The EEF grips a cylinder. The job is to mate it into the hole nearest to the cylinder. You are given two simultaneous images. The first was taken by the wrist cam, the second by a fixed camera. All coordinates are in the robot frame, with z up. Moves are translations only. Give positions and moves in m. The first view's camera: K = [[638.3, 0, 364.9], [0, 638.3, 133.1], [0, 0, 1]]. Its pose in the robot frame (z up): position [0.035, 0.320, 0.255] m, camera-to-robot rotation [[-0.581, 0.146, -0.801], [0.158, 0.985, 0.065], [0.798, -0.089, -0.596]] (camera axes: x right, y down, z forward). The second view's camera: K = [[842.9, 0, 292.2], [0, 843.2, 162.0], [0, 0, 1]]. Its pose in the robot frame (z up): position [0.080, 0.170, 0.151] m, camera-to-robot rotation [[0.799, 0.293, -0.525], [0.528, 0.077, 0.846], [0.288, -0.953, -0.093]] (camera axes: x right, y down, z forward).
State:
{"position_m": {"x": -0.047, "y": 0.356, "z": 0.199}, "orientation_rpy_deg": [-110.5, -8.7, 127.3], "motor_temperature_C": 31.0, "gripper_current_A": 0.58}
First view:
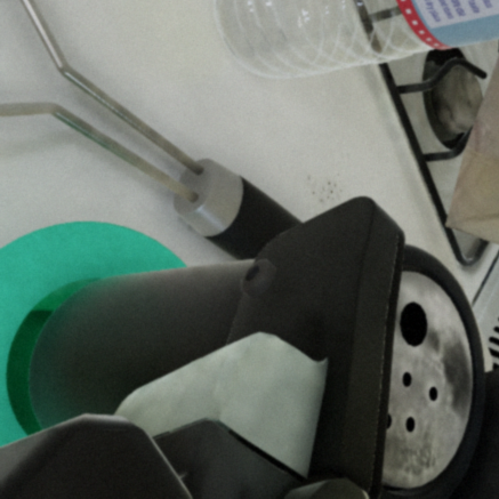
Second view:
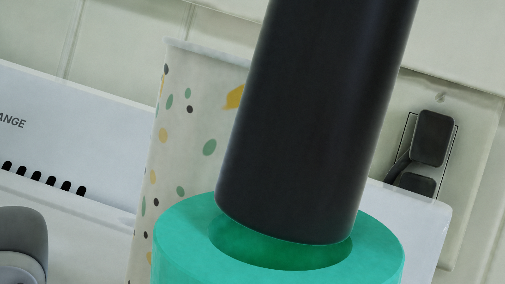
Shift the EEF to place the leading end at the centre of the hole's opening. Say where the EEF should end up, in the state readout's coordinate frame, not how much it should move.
{"x": -0.046, "y": 0.356, "z": 0.194}
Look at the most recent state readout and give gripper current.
0.58 A
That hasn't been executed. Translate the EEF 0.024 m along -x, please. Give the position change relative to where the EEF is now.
{"x": -0.024, "y": 0.000, "z": 0.000}
